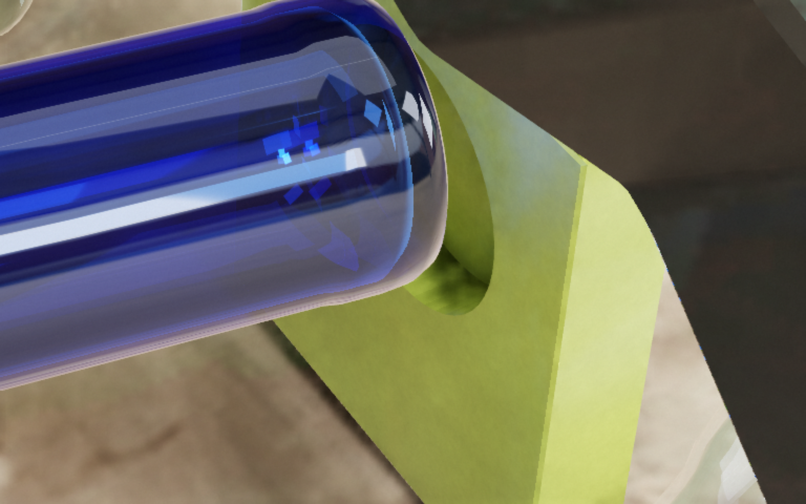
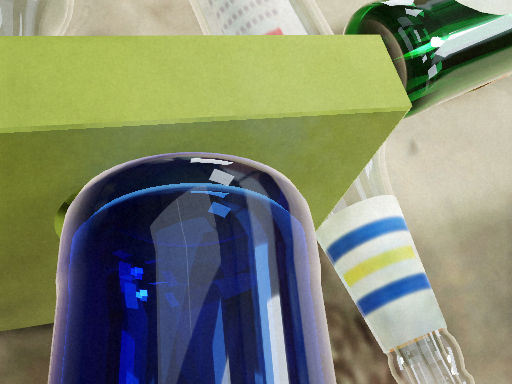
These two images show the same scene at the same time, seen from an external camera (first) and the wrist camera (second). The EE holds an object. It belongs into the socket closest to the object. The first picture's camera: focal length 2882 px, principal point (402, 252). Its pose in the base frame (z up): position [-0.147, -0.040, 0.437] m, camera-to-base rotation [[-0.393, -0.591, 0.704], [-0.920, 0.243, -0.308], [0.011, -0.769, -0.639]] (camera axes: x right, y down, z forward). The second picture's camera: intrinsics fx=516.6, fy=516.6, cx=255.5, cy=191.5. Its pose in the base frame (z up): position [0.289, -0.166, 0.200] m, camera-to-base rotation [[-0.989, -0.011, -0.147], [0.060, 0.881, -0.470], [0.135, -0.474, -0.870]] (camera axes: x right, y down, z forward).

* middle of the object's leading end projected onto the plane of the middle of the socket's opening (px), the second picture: (187, 188)
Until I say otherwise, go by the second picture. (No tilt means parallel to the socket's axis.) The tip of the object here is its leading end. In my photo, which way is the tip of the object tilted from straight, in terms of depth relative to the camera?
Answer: Away from the camera
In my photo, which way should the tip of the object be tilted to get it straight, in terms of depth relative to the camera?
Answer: Toward the camera
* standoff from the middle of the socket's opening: 5.5 mm
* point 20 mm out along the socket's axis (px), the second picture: (184, 280)
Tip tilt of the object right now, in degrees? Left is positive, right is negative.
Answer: -8°
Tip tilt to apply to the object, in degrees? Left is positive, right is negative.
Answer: +8°
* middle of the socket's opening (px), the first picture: (407, 171)
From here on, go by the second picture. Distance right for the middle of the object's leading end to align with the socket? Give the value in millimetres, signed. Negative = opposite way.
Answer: -5.3
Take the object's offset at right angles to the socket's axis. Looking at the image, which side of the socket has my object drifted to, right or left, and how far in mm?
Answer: Right, 5.3 mm
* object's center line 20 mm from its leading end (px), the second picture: (192, 278)
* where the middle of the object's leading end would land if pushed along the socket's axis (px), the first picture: (418, 120)
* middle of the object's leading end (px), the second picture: (190, 206)
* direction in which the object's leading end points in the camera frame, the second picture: [-0.09, -0.87, 0.48]
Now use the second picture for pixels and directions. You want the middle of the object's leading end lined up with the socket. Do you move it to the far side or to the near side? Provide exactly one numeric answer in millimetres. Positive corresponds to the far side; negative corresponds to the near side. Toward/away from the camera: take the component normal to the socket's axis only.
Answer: 15.3
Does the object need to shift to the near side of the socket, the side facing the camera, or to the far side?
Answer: far
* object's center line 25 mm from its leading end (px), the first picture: (283, 157)
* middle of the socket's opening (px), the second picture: (172, 215)
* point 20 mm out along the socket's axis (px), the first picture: (326, 202)
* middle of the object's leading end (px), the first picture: (396, 129)
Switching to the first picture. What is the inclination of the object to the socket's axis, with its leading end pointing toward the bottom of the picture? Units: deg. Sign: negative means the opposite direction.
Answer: 7
